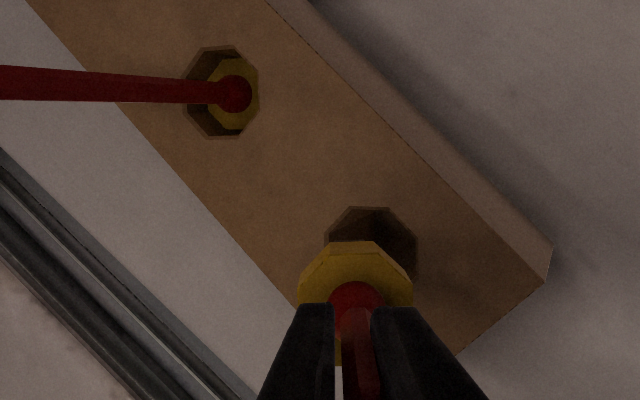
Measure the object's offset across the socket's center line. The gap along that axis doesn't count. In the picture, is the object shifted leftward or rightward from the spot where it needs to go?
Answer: It's shifted rightward.
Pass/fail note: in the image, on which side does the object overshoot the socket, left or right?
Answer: Right
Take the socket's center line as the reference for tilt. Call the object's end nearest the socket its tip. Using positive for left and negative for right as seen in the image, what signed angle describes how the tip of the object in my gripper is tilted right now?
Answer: 23°
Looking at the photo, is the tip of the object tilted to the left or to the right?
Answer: To the left.
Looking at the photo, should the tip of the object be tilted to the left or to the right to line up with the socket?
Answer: To the right.
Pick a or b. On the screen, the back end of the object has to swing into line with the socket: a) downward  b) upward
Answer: a
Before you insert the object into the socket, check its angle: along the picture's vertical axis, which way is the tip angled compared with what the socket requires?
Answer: Down
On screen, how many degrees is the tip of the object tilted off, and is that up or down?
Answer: 3°, down
